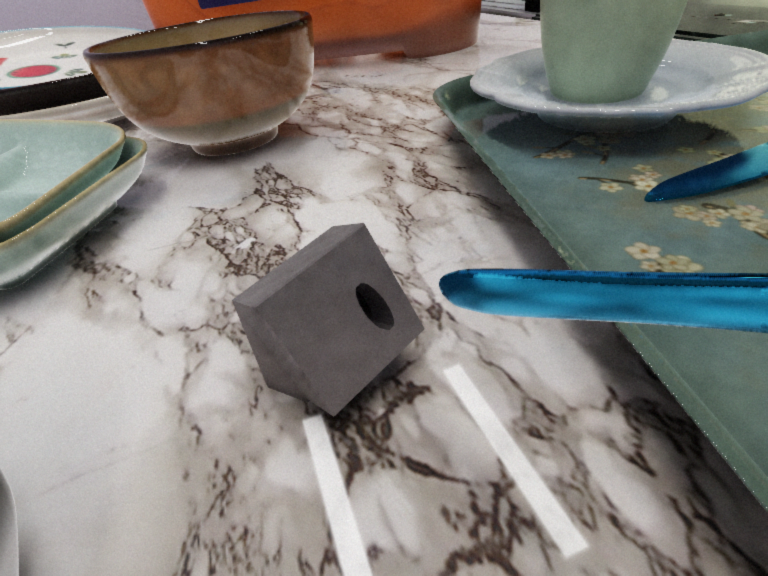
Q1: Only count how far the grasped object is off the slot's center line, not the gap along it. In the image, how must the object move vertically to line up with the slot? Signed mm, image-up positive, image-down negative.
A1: -6.3 mm
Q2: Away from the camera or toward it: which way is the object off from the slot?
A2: away
